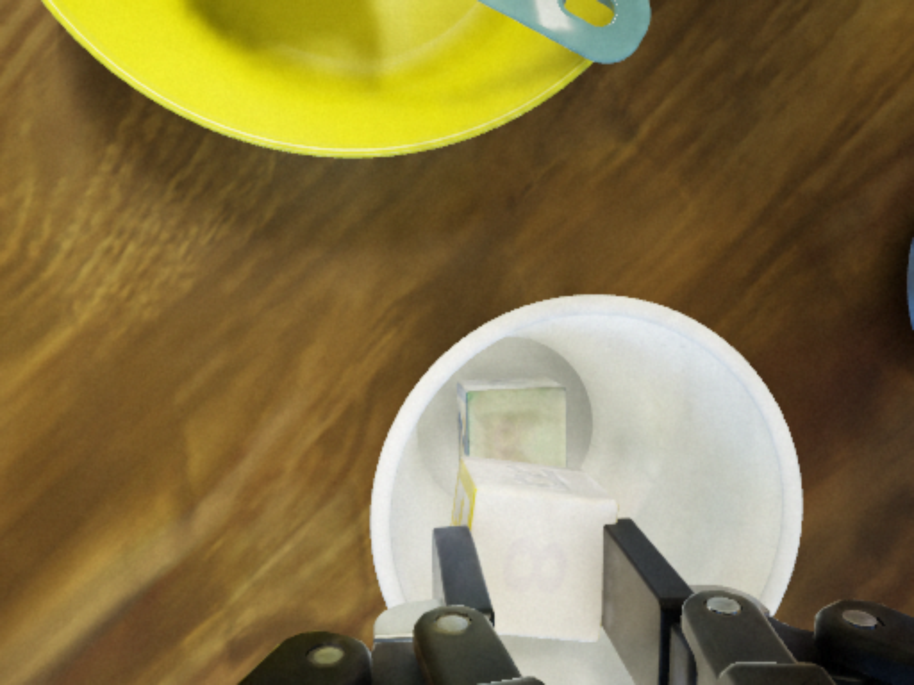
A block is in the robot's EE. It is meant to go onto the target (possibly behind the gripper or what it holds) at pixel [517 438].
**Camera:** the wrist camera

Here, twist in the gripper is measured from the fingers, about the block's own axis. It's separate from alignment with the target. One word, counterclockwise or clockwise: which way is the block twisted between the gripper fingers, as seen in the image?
clockwise

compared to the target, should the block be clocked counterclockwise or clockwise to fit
counterclockwise

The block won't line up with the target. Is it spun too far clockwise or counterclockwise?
It's spun 9° too far clockwise.

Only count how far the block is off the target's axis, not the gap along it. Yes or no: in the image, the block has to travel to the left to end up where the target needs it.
No

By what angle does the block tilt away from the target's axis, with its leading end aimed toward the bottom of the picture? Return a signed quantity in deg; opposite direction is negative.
-1

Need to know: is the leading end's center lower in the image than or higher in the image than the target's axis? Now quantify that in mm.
9.4 mm lower

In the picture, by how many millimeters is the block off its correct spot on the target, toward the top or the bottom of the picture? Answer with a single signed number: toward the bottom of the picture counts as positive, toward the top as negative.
+9.4 mm

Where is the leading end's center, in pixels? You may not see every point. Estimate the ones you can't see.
(513, 523)

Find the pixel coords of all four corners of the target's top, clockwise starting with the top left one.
(466, 390), (567, 386), (568, 485), (468, 491)

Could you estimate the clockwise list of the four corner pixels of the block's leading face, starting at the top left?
(459, 454), (584, 468), (565, 589), (442, 578)

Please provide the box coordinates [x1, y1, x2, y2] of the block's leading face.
[442, 454, 584, 589]

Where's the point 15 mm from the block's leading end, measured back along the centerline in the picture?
(525, 544)

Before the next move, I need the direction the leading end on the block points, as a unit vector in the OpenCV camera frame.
[-0.10, -0.09, 0.99]

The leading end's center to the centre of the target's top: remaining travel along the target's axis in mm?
52.5 mm

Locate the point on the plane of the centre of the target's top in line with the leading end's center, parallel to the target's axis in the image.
(482, 470)
